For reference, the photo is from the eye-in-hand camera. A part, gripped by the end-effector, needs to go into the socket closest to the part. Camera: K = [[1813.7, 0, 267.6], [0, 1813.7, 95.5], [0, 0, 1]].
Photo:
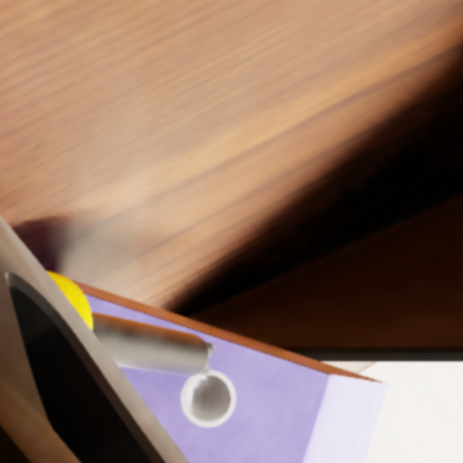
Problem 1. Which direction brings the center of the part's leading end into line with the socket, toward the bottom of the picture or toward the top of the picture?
down

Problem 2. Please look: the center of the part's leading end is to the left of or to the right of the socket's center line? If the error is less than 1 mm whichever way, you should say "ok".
right

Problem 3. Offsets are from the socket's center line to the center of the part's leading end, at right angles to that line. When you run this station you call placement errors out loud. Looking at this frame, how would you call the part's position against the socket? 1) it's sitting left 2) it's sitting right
2

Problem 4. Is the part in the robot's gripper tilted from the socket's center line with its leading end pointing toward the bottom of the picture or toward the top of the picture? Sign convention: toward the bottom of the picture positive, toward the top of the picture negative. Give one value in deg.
1

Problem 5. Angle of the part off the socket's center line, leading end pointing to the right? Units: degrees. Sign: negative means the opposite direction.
5
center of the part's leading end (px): (204, 358)
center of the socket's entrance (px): (208, 398)
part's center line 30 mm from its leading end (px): (110, 340)
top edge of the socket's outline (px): (208, 375)
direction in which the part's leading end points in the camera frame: [0.29, 0.20, 0.94]
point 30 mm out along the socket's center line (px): (144, 394)
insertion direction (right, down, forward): [0.21, 0.18, 0.96]

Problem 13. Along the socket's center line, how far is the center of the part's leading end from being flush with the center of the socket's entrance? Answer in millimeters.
Hard to tell from nearly end-on: probably 3 to 28 mm. A side view would help.
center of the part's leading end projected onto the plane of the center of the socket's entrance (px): (243, 364)
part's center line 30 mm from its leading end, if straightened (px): (133, 346)
